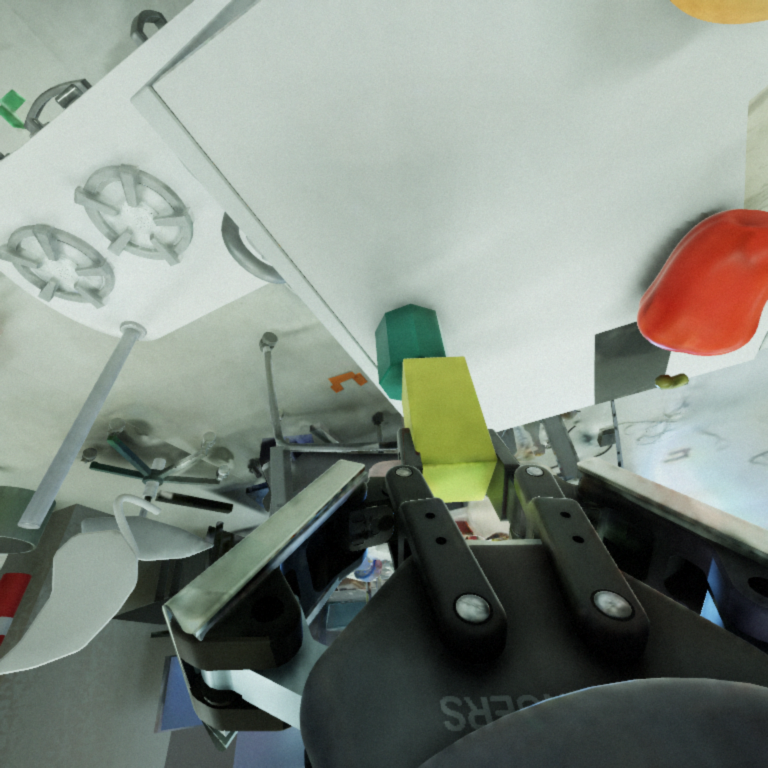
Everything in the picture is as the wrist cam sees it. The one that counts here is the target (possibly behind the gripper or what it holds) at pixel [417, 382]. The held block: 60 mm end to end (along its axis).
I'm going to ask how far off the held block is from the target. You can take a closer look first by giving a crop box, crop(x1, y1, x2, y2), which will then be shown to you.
crop(360, 330, 590, 560)
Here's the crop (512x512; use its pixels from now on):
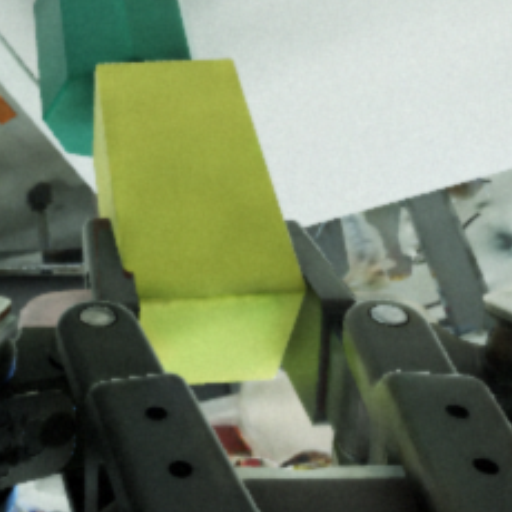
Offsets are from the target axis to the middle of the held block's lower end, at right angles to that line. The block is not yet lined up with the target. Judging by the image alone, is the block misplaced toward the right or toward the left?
Toward the right
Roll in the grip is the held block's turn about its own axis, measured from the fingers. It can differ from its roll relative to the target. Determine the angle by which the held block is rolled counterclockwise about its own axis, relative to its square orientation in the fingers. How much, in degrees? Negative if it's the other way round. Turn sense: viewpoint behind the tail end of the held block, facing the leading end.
0.5
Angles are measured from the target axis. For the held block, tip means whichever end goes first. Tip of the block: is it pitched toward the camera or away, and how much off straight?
Away, 8.0°
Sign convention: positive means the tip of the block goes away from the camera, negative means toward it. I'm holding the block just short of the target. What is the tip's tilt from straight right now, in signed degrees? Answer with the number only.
8.0
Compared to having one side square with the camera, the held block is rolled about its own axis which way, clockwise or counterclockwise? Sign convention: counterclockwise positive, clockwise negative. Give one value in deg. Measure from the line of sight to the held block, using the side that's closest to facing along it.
-12.8
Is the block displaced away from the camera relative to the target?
No
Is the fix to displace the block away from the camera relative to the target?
Yes
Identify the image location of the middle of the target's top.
(127, 116)
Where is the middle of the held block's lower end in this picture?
(159, 109)
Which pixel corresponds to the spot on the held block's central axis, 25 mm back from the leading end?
(176, 193)
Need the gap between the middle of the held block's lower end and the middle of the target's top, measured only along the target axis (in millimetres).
4.1 mm
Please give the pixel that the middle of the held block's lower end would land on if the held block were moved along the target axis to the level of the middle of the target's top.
(156, 95)
